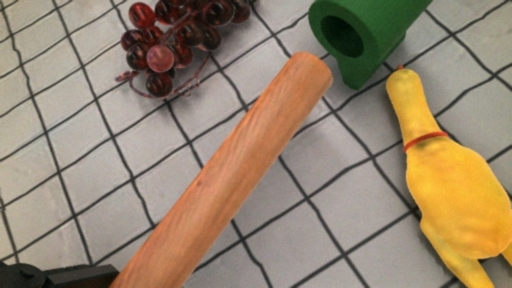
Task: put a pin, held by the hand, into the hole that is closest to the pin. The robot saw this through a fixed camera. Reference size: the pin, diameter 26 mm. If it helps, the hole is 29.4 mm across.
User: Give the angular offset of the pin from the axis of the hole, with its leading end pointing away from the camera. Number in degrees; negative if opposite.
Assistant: 8.0
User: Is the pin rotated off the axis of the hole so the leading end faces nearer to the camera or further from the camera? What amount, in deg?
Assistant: further, 8.0 degrees
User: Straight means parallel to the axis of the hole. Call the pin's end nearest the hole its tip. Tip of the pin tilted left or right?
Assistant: Left
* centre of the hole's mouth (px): (341,37)
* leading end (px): (312,68)
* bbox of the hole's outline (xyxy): [320, 15, 363, 57]
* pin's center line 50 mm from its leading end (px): (258,139)
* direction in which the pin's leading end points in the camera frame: [0.59, -0.77, 0.26]
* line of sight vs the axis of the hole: 60.9 degrees
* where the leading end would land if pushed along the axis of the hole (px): (341,37)
